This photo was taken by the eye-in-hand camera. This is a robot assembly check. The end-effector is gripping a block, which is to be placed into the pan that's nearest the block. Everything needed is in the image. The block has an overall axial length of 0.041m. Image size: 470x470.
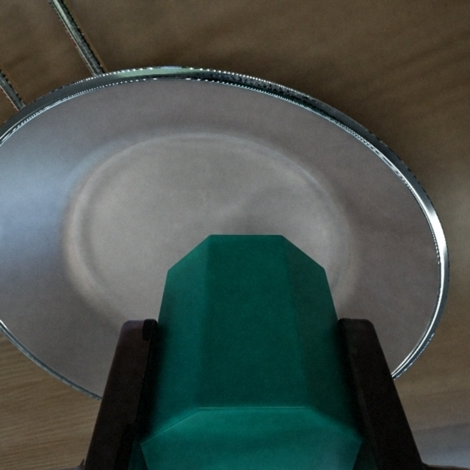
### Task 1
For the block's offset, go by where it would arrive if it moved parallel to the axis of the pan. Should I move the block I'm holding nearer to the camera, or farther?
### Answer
I should move it farther.
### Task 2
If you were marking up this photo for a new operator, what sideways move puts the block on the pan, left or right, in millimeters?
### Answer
Left, 11.7 mm
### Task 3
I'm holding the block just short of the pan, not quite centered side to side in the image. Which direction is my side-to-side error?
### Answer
Rightward.
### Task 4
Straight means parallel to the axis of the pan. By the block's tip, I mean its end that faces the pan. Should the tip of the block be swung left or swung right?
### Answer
It should be swung right.
